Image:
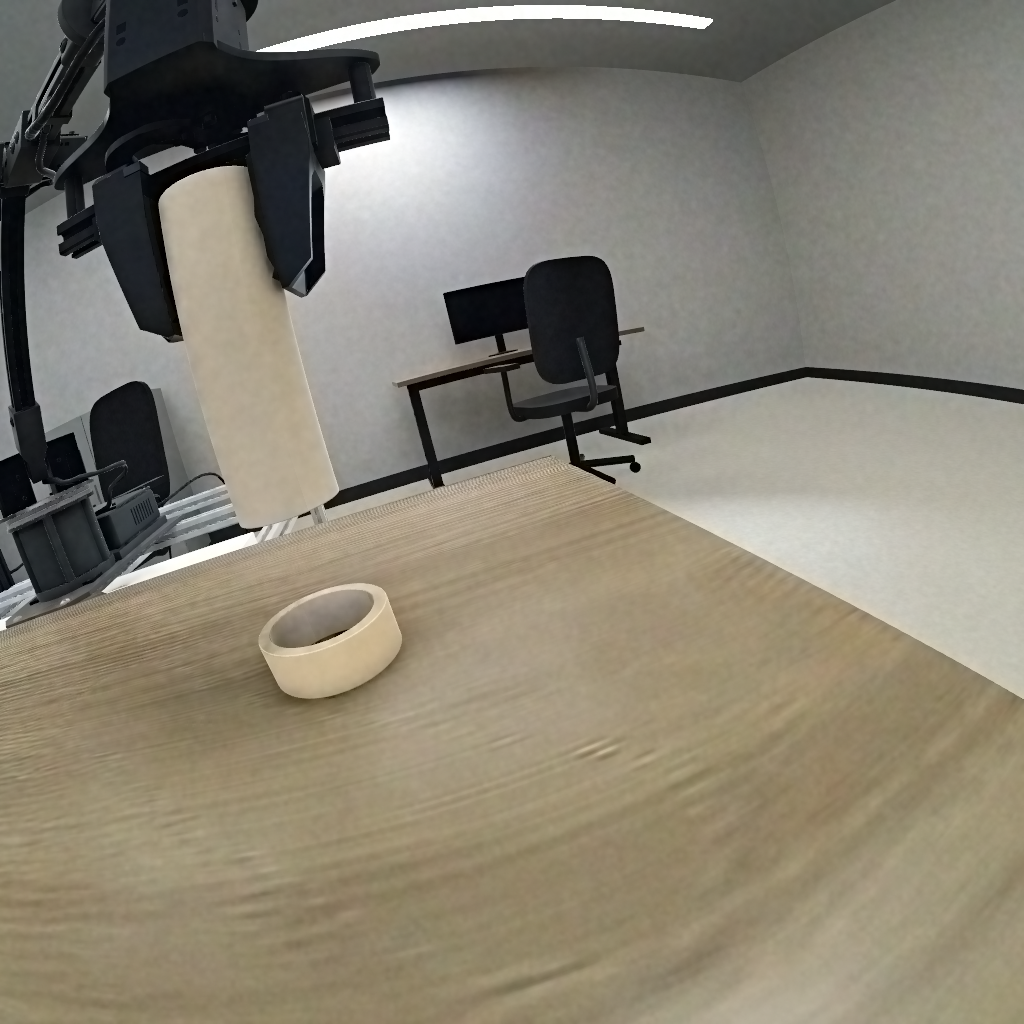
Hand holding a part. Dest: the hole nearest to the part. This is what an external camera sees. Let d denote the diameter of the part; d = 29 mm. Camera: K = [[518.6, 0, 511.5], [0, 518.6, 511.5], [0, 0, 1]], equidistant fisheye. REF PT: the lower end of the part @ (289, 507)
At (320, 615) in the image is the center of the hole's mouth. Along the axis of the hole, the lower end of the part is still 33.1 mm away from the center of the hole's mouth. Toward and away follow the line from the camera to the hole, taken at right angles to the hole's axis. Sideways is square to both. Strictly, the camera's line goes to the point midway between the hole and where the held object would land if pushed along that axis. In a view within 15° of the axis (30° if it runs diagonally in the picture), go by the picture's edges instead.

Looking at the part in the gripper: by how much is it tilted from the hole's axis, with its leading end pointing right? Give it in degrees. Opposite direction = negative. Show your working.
Leading end at (289, 507)
50 mm back along its center line: (236, 327)
If it were straight, that would be at (236, 327)
The difference has a component of 0.1 px right
At about 3.78 px/mm, that's 0.1 / 3.78 = 0.0 mm
Its tail end leans asin(0.0 / 50) = 0° that way
So: 0
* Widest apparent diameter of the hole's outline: 111 px
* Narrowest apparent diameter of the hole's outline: 44 px
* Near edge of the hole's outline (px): (330, 638)
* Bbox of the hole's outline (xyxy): [269, 588, 372, 647]
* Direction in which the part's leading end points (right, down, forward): [0.22, 0.92, 0.33]
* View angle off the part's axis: 79°
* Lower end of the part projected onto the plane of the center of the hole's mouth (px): (329, 613)
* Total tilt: 1°
